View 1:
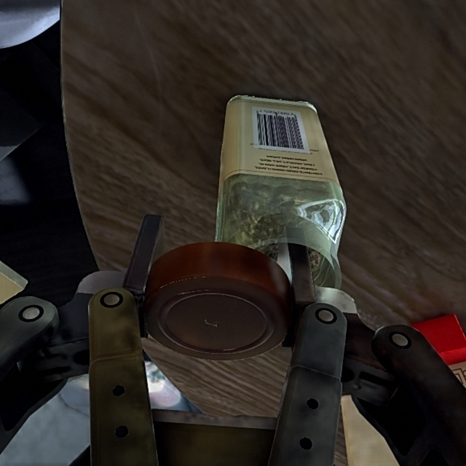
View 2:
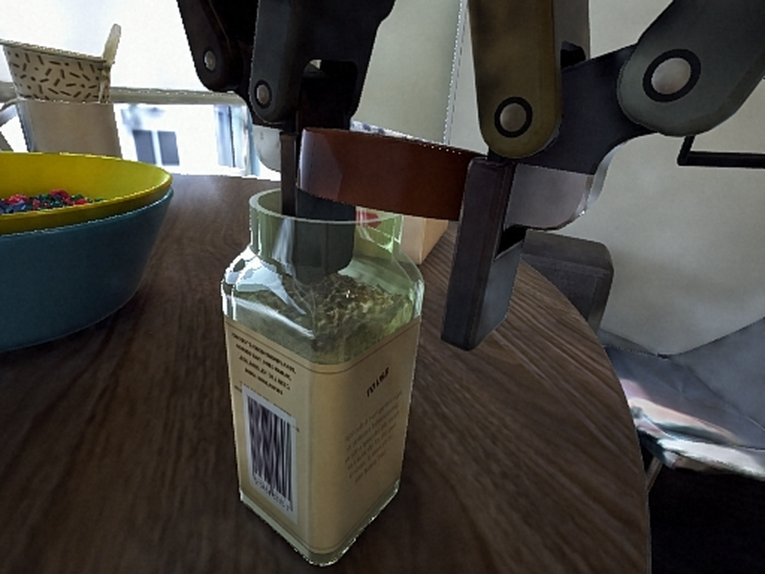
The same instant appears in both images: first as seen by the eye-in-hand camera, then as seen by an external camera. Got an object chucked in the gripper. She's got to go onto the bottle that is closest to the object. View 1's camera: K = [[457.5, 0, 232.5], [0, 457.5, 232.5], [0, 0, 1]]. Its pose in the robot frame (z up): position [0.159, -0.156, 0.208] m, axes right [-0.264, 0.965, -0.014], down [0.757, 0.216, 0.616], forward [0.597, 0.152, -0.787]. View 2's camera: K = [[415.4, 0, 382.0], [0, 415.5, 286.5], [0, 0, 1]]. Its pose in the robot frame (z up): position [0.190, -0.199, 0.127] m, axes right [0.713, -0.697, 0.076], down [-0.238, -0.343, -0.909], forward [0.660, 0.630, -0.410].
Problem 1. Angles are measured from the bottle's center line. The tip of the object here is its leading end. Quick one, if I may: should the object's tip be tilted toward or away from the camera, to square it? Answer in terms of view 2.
Away
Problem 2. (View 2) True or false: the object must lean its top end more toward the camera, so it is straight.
True
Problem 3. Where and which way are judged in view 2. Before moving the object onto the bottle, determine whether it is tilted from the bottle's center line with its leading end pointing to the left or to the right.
left
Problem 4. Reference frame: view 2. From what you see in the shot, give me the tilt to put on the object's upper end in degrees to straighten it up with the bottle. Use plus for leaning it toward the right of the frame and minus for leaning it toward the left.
-5°
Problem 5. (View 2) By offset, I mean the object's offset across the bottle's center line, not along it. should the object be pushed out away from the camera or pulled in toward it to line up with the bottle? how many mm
pushed out away from the camera, 11.6 mm
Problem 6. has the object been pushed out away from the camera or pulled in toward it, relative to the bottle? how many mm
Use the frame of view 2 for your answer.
pulled in toward the camera, 11.6 mm
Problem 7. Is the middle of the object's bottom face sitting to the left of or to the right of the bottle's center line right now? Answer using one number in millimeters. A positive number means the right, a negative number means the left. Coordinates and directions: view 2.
16.1
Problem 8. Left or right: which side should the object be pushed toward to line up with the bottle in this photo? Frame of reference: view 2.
left
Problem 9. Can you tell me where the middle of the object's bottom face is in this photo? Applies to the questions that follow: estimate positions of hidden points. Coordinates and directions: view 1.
(218, 290)
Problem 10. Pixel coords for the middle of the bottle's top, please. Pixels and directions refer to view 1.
(280, 284)
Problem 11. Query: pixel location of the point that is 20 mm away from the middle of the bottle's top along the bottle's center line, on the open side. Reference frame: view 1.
(285, 334)
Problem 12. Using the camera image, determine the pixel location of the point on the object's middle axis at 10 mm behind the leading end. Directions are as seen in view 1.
(216, 317)
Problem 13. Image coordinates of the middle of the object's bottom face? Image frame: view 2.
(396, 200)
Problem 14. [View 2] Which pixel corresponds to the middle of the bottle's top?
(328, 202)
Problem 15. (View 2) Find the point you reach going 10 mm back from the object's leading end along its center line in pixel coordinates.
(404, 154)
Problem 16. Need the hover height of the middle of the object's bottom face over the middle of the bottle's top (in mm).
4.2 mm
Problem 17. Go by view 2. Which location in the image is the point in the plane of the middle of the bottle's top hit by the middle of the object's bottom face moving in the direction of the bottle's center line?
(395, 218)
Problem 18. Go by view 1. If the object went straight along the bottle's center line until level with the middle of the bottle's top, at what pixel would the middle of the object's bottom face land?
(218, 281)
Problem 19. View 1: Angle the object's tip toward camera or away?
away
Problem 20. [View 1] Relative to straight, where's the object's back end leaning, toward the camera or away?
It's leaning away from the camera.
